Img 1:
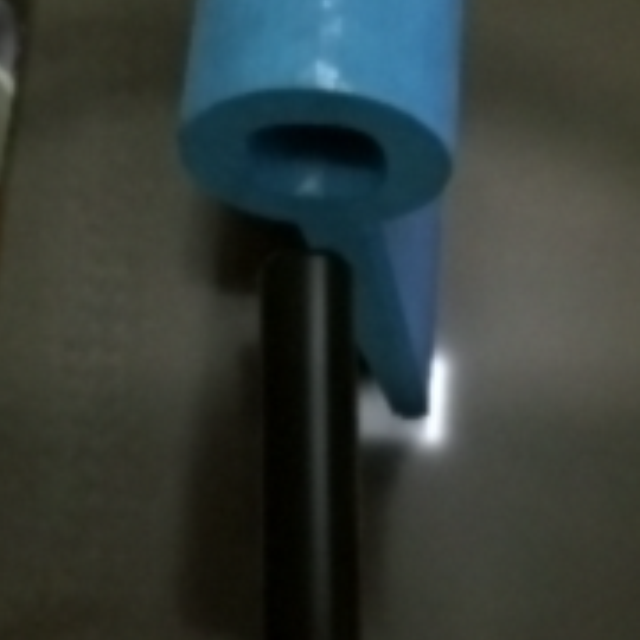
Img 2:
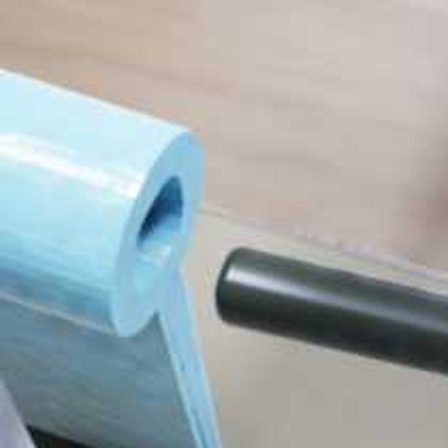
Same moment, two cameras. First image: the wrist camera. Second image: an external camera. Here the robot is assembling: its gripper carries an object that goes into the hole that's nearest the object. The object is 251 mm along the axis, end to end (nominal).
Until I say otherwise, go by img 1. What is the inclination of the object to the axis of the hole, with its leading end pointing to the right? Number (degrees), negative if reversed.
-6
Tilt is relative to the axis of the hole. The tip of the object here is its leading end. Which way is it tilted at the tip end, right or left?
left
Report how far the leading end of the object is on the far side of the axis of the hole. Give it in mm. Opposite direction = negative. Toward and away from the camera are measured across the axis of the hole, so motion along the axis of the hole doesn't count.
4.5
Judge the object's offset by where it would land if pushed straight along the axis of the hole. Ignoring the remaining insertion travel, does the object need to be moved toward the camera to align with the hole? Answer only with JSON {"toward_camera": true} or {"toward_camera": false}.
{"toward_camera": true}
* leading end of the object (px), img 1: (306, 262)
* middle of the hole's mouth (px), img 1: (314, 162)
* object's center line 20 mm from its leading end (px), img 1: (310, 488)
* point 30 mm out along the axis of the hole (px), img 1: (281, 505)
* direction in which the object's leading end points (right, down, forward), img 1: [-0.01, -0.98, 0.18]
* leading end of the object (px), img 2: (221, 282)
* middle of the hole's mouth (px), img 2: (158, 234)
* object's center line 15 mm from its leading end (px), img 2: (358, 314)
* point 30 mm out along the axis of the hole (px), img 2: (424, 321)
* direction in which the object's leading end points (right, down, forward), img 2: [-0.97, -0.22, 0.14]
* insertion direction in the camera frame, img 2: [-0.93, -0.29, 0.20]
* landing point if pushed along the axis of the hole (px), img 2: (159, 262)
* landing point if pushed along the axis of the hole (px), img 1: (313, 188)
